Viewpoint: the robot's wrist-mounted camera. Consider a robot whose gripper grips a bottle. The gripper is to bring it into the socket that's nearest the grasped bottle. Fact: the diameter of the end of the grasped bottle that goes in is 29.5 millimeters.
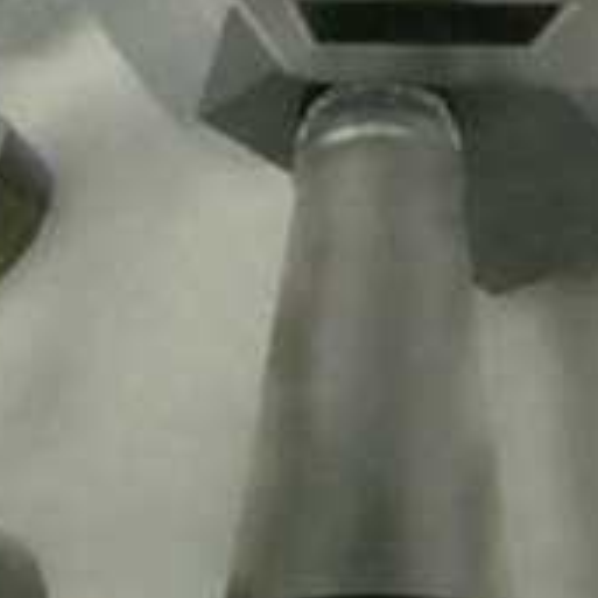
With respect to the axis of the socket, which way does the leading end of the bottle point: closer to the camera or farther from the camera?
farther
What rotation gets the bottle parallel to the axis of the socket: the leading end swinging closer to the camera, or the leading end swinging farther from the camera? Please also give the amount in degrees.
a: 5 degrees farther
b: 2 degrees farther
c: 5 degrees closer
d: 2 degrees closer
c
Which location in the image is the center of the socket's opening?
[377, 116]
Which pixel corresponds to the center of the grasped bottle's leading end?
[379, 127]
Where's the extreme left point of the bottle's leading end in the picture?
[306, 127]
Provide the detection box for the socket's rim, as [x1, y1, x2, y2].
[297, 59, 457, 164]
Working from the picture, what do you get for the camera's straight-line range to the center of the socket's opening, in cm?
11.6 cm
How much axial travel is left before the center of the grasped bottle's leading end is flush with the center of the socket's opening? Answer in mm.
2.9 mm
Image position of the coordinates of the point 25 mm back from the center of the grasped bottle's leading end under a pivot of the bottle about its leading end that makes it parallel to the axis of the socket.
[378, 252]
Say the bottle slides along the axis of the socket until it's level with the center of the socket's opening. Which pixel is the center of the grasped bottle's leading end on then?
[379, 116]
